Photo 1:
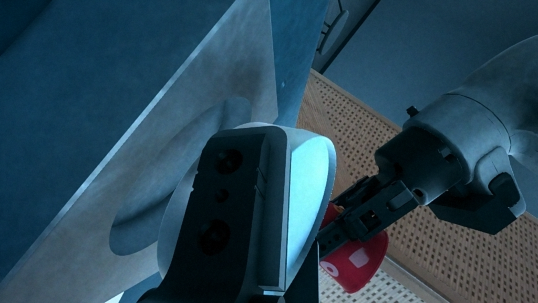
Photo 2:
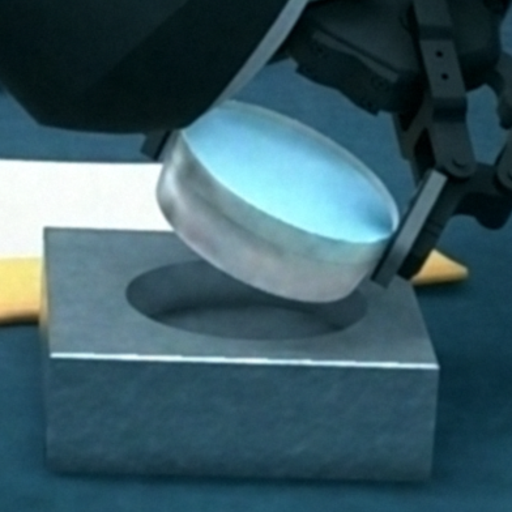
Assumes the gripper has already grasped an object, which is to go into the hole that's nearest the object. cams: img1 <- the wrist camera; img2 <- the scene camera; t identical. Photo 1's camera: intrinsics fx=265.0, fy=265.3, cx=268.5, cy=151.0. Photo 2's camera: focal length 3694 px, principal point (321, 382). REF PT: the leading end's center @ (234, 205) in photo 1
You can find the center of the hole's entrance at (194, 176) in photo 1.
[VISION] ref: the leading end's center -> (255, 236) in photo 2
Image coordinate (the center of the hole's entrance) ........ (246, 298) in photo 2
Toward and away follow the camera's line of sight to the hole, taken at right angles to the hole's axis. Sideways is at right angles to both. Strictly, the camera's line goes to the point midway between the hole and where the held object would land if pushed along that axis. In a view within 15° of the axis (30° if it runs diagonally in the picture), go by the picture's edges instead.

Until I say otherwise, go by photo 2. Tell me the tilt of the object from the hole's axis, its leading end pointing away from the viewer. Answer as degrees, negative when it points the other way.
8
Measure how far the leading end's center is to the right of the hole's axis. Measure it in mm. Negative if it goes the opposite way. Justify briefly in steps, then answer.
Leading end at (255, 236), hole at (246, 298)
Gap along the axis ≈ 21.7 mm
Pushed straight in, it lands at (251, 299)
Its miss has a component of 4.3 px to the right
Scale that way ≈ 3.05 px/mm
Offset = 4.3 / 3.05 = 1.4 mm
=> 1.4
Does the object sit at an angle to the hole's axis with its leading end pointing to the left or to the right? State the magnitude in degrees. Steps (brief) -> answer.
Leading end at (255, 236)
20 mm back along its center line: (281, 186)
If it were straight, that would be at (258, 177)
The difference has a component of 23.7 px to the right
At about 3.09 px/mm, that's 23.7 / 3.09 = 7.7 mm
Its rear end leans asin(7.7 / 20) = 23° that way, so its leading end points to the left
=> left, 23 degrees
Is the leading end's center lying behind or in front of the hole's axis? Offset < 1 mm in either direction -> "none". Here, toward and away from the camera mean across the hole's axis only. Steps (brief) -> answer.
Photo 2: leading end at (255, 236), hole at (246, 298)
Photo 1: leading end at (234, 205), hole at (194, 176)
Let g be the gap along the axis, d the offset away from photo 2's camera, and s the offset to the right in photo 2
s ≈ 1.4 mm
In photo 2 it looks 20.3 mm out along the axis: 0.94 g + 0.33 d = 20.3
In photo 1 it looks -0.5 mm across the axis (down is positive): 1.0 d + 0.05 s = -0.5
Solving: g = 21.8 mm, d = -0.6 mm
=> none
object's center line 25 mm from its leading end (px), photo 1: (284, 235)
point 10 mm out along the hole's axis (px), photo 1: (212, 190)
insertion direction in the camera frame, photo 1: [-0.80, -0.58, 0.15]
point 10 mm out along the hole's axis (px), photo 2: (248, 269)
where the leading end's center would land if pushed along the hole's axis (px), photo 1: (194, 174)
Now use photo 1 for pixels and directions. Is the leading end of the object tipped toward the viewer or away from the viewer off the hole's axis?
away
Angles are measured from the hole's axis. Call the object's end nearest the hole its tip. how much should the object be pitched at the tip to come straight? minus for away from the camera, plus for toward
+23°
